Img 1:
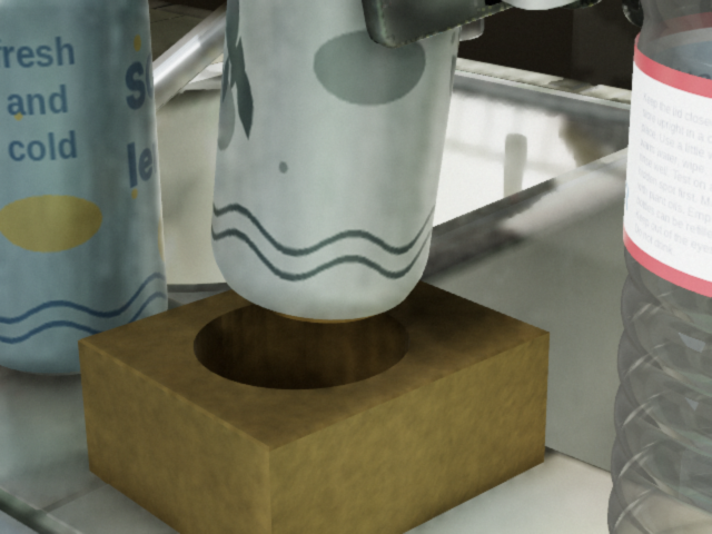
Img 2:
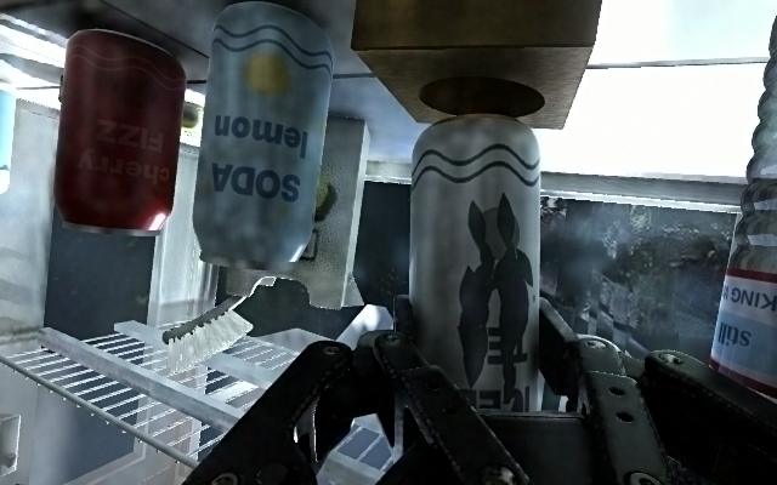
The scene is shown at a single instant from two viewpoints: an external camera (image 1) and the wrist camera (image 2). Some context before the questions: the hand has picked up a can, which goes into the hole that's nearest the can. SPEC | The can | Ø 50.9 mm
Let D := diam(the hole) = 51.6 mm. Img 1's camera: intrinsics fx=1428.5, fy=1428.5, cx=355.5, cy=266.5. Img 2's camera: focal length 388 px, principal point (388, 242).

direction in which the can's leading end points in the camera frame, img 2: [0.02, -1.00, 0.03]
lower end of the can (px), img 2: (474, 129)
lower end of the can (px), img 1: (315, 285)
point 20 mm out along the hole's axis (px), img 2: (472, 148)
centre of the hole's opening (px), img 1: (301, 340)
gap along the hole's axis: 13.2 mm
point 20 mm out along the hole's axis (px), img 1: (299, 262)
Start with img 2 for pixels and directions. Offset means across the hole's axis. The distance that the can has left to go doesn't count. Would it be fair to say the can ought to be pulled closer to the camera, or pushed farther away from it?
pushed
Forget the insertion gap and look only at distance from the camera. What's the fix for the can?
Move it away from the camera.
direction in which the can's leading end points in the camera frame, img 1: [-0.11, 0.89, 0.44]
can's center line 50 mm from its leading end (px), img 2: (472, 251)
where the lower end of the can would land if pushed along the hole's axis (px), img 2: (479, 97)
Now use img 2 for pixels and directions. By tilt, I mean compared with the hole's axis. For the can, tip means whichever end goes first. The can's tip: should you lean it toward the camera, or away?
toward
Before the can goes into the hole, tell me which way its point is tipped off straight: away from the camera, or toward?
Away
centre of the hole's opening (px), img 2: (479, 101)
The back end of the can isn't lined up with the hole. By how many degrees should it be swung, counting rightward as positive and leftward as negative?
-7°
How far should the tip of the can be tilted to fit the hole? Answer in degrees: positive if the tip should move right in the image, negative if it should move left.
+7°
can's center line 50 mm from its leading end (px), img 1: (336, 85)
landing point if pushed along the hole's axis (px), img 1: (316, 336)
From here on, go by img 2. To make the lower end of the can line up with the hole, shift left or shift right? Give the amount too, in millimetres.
right, 0.3 mm
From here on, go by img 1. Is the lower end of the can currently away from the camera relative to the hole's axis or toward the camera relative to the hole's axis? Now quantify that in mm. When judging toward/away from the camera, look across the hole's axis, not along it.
away, 2.4 mm
